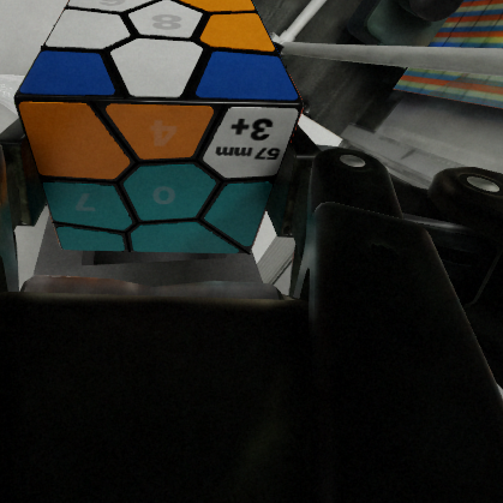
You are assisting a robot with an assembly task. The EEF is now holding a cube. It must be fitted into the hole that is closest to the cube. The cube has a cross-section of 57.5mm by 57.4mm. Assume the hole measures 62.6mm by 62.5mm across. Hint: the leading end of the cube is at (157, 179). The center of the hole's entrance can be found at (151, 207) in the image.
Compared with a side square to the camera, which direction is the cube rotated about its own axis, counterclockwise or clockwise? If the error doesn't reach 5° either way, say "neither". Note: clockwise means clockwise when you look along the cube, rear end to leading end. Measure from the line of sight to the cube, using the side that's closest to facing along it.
neither
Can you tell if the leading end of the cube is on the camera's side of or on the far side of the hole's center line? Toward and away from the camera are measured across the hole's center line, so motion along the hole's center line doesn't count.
camera's side
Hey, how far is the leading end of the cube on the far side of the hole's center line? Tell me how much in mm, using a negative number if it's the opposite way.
-29.5
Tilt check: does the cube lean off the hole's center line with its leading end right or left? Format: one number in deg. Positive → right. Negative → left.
0.0
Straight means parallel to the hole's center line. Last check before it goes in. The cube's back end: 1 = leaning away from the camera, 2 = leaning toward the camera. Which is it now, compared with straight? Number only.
2
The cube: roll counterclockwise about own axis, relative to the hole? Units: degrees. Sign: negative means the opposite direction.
-4.7
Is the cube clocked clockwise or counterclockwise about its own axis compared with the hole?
clockwise
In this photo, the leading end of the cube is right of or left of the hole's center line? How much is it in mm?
2.4 mm right
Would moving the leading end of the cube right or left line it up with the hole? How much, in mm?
2.4 mm left
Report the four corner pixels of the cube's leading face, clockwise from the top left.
(91, 125), (226, 128), (251, 256), (59, 252)
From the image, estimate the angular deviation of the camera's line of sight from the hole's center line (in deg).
43.4
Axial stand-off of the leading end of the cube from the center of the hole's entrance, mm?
45.3 mm
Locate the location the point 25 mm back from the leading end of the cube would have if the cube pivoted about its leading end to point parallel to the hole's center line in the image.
(158, 121)
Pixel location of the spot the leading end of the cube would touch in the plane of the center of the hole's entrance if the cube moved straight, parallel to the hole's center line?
(156, 258)
